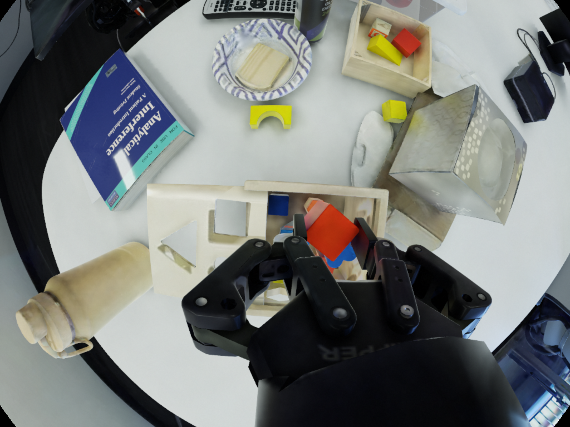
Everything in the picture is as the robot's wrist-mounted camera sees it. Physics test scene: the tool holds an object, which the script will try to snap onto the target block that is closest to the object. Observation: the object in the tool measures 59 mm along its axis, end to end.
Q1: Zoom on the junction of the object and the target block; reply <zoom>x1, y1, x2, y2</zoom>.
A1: <zoom>270, 170, 370, 270</zoom>
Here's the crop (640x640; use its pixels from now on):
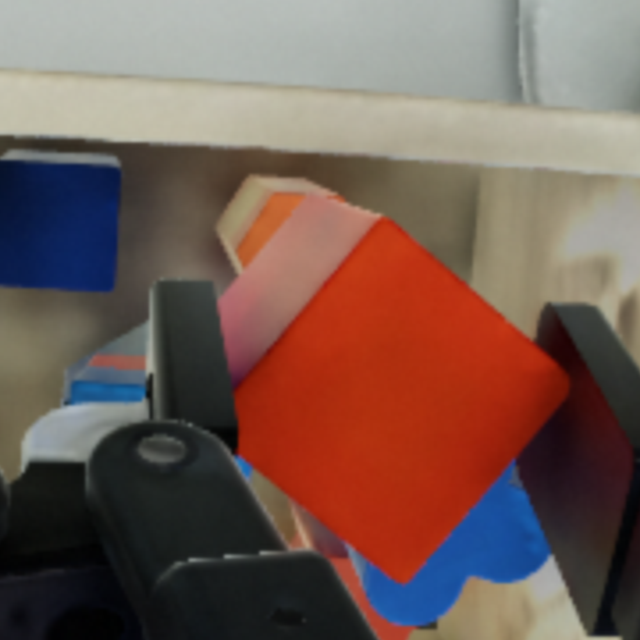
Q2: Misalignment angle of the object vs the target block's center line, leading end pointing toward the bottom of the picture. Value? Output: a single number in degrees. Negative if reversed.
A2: 2
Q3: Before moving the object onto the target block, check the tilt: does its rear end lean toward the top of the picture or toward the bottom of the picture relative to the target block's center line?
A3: up
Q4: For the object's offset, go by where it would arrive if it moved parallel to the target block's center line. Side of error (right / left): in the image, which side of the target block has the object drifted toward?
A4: Left
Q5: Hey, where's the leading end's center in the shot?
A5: (322, 329)
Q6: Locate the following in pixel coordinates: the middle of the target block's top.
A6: (305, 255)
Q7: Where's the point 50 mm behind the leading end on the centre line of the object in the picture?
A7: (388, 390)
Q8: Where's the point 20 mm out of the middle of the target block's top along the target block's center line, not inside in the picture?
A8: (320, 267)
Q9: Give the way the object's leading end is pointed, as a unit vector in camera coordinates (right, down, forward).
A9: [0.00, -0.10, 0.99]
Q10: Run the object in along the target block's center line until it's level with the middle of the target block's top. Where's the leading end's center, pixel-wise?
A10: (260, 260)
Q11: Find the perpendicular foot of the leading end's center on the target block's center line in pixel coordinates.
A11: (384, 322)
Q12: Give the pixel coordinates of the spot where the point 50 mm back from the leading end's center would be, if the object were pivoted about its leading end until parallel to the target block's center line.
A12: (389, 403)
